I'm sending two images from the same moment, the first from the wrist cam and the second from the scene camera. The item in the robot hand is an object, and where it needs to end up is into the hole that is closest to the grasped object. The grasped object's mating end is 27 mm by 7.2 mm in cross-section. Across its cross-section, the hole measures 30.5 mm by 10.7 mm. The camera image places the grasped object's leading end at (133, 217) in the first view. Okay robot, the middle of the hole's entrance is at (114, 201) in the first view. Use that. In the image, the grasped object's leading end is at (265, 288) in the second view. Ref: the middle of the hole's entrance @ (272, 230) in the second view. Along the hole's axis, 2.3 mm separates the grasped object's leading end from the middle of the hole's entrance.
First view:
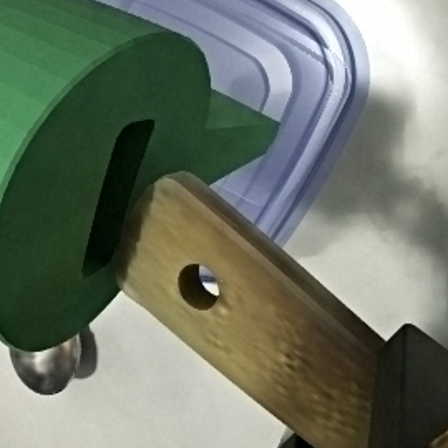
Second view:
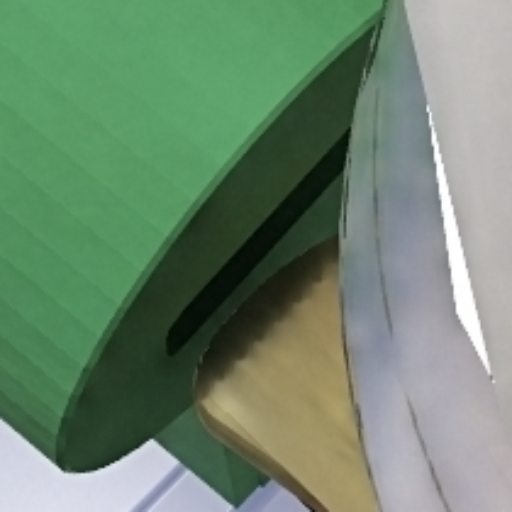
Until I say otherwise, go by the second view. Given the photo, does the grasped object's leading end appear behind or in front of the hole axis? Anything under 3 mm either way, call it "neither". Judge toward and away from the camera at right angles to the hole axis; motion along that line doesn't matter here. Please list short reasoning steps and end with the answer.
The second view: leading end at (265, 288), hole at (272, 230)
The first view: leading end at (133, 217), hole at (114, 201)
Let g be the gap along the axis, d the offset away from the second view's camera, and s the offset downward in the second view
s ≈ 4.7 mm
In the second view it looks 3.0 mm out along the axis: 0.98 g + 0.21 d = 3.0
In the first view it looks 0.7 mm across the axis (down is positive): -0.7 d + 0.71 s = 0.7
Solving: g = 2.3 mm, d = 3.8 mm
=> Behind
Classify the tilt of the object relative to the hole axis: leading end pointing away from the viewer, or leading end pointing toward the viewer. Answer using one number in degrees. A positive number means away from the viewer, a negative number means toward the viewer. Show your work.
If it were straight, the object would be seen about 78° from end-on
It's seen about 70° from end-on
Its tail end leans 78 - 70 = 8° toward the viewer, so its leading end points away from the viewer
=> 8
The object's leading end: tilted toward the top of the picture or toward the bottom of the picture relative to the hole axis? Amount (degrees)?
Up, 5°
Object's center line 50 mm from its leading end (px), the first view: (343, 394)
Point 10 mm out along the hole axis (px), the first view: (158, 227)
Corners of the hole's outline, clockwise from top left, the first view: (121, 124), (157, 117), (111, 261), (79, 283)
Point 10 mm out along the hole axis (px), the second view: (353, 295)
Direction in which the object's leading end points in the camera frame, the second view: [-0.64, -0.66, 0.38]
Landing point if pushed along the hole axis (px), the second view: (247, 273)
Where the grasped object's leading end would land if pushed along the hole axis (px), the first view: (124, 211)
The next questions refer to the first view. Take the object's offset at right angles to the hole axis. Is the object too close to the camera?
No.
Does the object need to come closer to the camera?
Yes.
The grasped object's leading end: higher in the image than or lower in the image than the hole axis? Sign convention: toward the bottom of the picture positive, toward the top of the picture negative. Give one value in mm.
0.7
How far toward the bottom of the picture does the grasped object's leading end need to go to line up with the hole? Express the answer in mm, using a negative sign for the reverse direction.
-0.7
